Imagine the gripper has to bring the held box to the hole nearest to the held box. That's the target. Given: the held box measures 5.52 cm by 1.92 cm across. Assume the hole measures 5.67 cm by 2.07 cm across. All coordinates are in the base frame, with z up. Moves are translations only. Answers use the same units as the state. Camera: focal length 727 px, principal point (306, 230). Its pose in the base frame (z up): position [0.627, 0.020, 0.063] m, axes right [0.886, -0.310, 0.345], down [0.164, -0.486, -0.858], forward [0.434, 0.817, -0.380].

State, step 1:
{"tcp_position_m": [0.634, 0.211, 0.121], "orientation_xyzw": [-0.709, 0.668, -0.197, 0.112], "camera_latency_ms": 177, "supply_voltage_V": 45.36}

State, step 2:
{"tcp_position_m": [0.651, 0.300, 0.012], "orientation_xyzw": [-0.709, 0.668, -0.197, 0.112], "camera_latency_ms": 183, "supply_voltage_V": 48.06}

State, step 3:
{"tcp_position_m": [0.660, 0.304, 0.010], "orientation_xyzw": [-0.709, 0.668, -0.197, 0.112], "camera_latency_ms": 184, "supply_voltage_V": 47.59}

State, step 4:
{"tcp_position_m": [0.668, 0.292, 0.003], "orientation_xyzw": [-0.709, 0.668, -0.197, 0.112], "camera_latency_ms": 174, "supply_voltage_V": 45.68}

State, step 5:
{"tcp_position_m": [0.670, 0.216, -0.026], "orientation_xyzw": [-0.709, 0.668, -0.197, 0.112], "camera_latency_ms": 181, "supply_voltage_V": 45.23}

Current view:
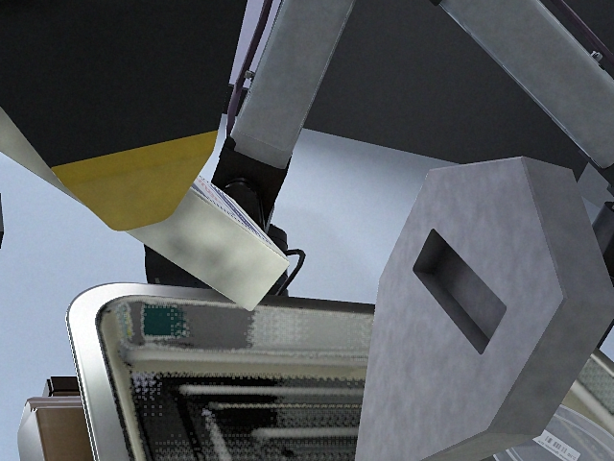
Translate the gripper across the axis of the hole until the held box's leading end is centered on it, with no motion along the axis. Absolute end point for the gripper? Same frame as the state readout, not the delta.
[0.670, 0.216, -0.026]

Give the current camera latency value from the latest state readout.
181 ms

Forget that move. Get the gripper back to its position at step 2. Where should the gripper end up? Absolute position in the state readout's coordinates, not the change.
[0.651, 0.300, 0.012]
